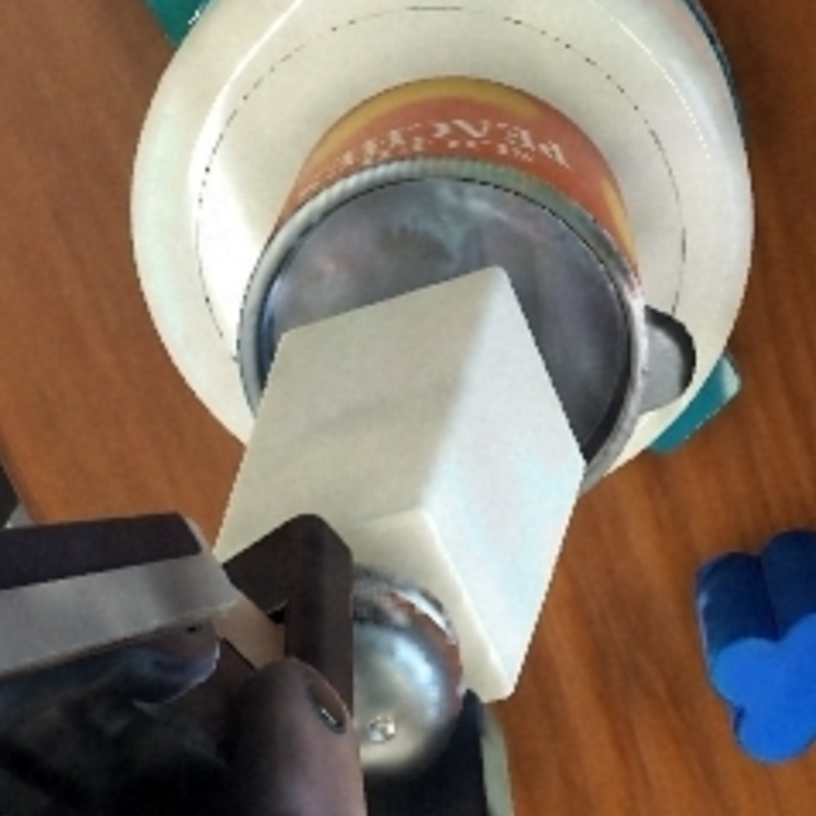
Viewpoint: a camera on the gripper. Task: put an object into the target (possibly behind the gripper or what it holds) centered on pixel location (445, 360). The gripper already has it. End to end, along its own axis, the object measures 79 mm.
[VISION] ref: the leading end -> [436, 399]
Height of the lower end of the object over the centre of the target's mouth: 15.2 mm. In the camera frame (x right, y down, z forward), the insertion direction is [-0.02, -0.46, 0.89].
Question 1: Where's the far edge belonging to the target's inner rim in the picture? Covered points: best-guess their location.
[424, 522]
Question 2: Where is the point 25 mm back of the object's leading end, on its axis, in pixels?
[411, 487]
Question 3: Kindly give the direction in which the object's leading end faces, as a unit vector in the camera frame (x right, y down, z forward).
[0.07, -0.53, 0.85]
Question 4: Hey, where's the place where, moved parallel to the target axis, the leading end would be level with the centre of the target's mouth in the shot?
[441, 360]
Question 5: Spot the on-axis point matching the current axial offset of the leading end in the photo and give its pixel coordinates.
[440, 400]
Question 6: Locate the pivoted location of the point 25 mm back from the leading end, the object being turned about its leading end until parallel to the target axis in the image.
[427, 474]
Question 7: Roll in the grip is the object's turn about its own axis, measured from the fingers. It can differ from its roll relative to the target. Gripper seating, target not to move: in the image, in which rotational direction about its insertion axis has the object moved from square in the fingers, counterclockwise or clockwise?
Clockwise
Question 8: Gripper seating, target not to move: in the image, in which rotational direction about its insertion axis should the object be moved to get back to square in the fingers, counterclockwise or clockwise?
Counterclockwise
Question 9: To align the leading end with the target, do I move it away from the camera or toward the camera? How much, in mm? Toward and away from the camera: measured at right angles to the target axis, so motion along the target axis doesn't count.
Away, 0.1 mm
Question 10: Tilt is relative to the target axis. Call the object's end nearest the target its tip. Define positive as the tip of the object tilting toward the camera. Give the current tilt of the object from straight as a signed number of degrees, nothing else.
5
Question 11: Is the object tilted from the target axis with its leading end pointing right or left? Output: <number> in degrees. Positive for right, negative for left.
4
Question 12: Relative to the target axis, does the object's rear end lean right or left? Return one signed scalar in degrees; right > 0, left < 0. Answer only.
-4
